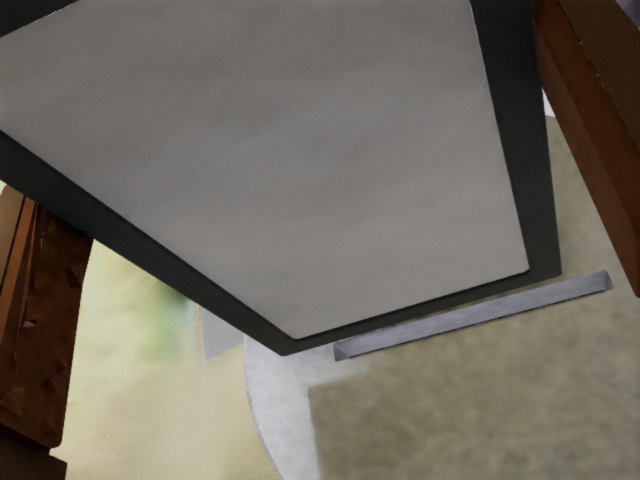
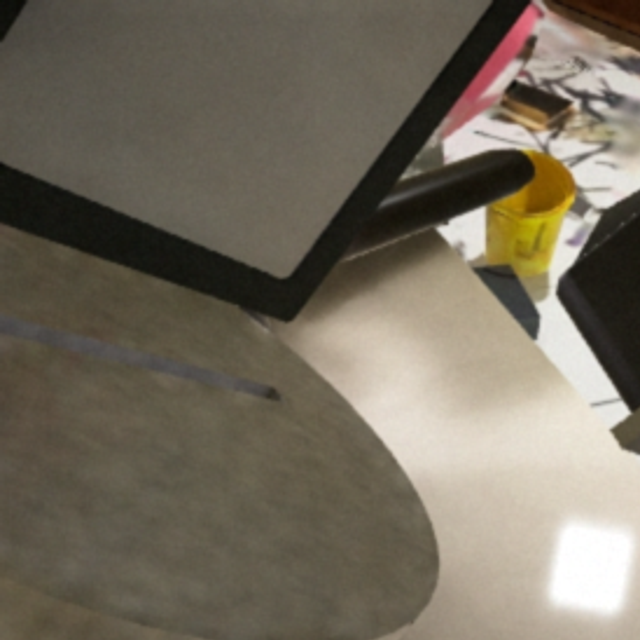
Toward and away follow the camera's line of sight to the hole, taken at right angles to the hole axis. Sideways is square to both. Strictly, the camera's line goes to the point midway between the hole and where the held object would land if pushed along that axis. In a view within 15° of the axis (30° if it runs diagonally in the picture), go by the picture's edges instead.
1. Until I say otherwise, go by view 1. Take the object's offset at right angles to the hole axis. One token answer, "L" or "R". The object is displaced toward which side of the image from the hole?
L
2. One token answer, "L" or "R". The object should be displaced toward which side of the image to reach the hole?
R
